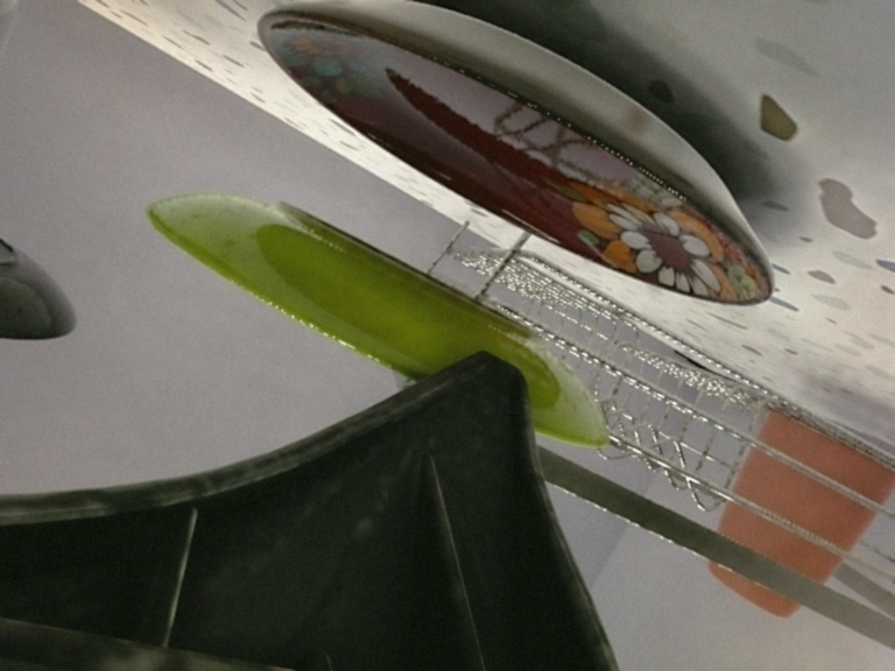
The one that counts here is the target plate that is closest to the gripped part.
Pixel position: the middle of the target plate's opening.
x=506, y=181
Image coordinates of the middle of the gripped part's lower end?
x=414, y=269
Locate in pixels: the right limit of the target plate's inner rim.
x=729, y=302
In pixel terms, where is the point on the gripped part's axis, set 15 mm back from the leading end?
x=392, y=312
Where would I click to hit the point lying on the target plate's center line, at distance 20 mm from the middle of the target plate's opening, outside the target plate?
x=475, y=241
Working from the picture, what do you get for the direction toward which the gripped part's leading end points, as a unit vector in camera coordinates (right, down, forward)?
[0.46, -0.88, -0.08]
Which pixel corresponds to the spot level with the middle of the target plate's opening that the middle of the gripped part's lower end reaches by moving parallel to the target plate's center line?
x=468, y=165
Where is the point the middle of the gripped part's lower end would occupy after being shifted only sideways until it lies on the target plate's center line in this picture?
x=450, y=288
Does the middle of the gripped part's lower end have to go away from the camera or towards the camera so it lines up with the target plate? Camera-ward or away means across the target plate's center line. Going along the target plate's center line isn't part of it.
towards
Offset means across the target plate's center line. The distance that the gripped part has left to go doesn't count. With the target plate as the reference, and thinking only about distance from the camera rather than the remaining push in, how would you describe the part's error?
Further from the camera than the target
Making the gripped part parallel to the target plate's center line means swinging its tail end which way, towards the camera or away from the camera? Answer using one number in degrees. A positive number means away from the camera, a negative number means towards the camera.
-1
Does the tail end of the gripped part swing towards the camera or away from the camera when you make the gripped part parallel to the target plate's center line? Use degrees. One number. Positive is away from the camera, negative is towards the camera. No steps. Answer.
-1
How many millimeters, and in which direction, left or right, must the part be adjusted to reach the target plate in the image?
12.4 mm, right
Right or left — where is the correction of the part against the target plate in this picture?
Right
